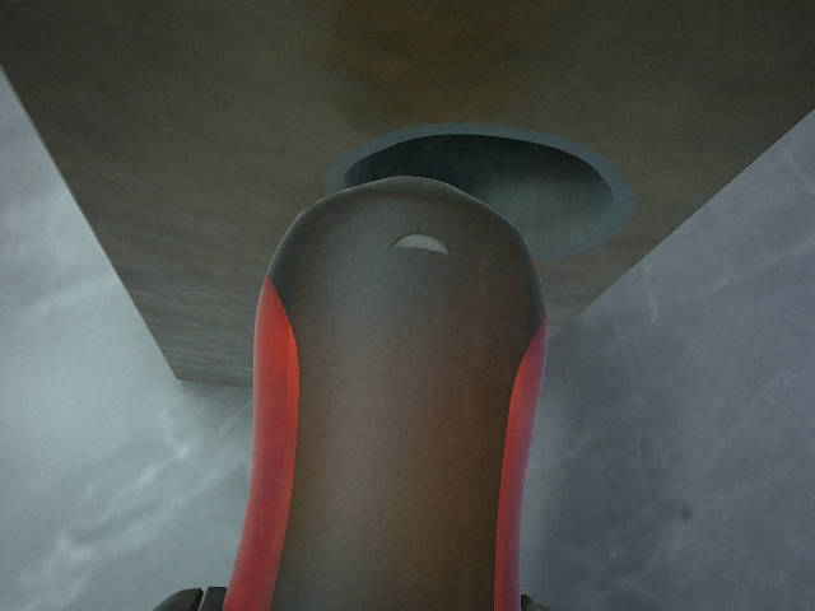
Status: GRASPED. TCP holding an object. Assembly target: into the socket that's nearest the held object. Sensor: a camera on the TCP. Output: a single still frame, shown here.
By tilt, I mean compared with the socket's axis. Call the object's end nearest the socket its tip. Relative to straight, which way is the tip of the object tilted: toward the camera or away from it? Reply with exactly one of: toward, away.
toward
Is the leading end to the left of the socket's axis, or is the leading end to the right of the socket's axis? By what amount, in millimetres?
left, 4.8 mm
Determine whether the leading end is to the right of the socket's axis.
no
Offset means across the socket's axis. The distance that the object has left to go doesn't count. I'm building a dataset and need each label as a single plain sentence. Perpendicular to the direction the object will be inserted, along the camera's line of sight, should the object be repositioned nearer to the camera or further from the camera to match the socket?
It should be repositioned further from the camera.
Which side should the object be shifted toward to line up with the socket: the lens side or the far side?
the far side
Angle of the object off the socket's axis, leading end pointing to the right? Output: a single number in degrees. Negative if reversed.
0
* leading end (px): (415, 197)
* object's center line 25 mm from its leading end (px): (377, 555)
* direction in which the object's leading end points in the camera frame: [0.10, -0.97, 0.21]
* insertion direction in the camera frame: [0.10, -0.95, 0.31]
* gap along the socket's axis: 4.0 mm
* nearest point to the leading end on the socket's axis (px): (473, 250)
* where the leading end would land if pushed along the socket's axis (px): (420, 147)
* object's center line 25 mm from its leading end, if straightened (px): (378, 556)
